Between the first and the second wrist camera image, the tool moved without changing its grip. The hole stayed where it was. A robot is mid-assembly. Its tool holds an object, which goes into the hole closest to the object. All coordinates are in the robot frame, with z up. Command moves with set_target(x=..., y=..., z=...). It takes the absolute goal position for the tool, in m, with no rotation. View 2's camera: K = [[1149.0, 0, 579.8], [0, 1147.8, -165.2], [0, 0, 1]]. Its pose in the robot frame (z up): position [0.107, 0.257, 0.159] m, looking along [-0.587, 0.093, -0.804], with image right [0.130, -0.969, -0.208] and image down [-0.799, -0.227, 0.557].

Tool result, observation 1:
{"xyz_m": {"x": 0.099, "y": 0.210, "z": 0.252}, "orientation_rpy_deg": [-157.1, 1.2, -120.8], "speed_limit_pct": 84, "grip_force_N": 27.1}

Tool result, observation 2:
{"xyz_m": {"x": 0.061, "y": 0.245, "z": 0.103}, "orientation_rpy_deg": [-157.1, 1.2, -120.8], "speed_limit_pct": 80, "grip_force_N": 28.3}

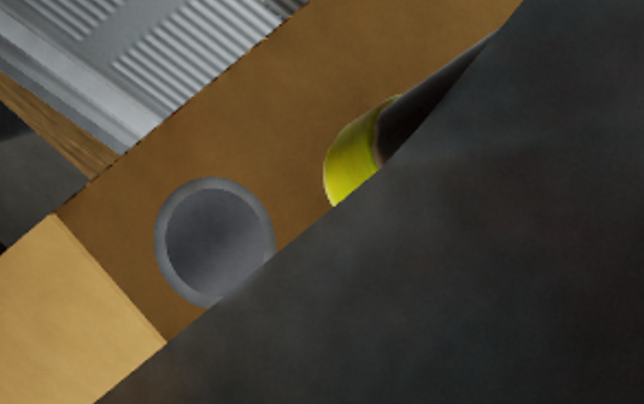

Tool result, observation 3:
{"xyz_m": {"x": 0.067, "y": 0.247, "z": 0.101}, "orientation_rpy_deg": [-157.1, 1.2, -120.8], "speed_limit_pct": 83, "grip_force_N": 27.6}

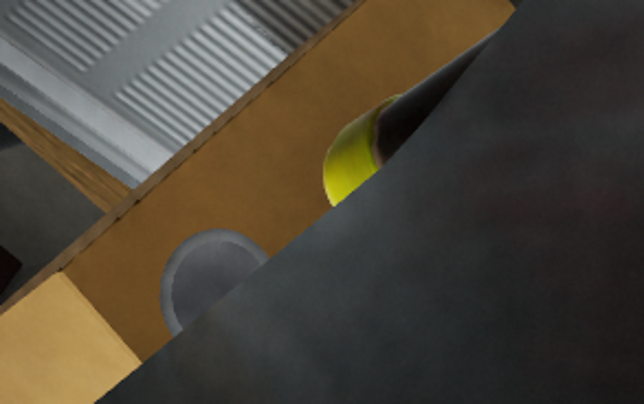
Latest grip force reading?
27.6 N
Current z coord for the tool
0.101
